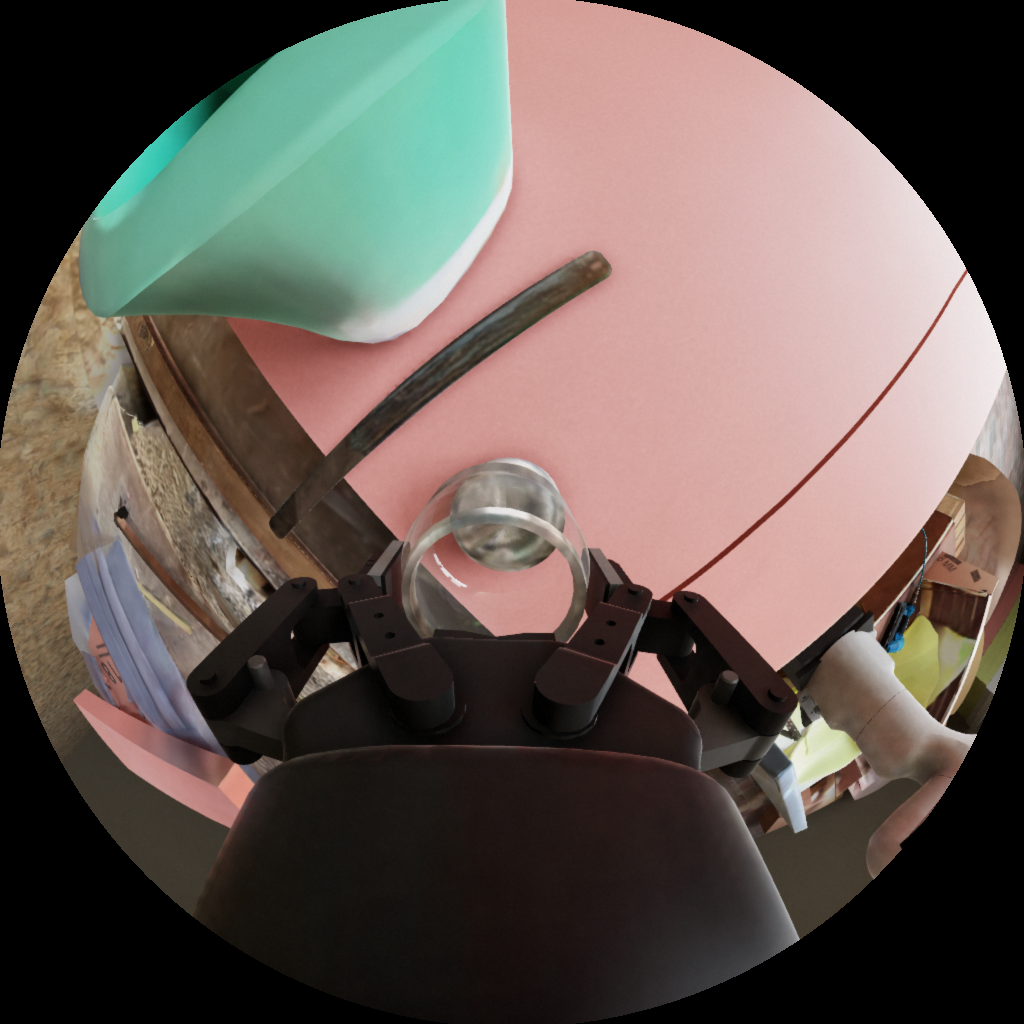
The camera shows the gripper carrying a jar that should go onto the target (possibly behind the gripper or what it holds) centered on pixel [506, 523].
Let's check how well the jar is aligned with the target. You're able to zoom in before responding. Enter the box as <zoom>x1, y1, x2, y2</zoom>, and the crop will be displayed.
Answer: <zoom>420, 450, 620, 650</zoom>
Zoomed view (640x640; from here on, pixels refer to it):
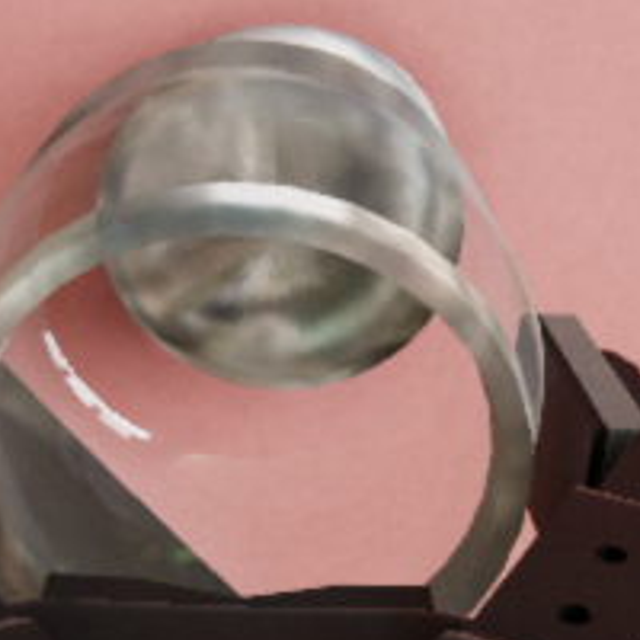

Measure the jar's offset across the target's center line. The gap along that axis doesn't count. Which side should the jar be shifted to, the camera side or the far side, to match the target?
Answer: The far side, 4.1 mm.

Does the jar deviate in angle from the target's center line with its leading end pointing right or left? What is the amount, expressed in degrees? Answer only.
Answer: 3.5 degrees left

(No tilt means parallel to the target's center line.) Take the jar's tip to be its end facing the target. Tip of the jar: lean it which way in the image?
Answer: Right

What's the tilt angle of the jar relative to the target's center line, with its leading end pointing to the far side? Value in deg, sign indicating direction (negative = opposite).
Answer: 1.4
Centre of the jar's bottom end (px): [247, 273]
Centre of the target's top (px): [275, 235]
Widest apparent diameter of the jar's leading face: 445 px
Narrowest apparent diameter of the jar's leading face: 412 px
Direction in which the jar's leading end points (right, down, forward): [-0.01, -0.31, 0.95]
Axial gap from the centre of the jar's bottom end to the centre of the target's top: 29.5 mm
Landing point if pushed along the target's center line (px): [262, 211]
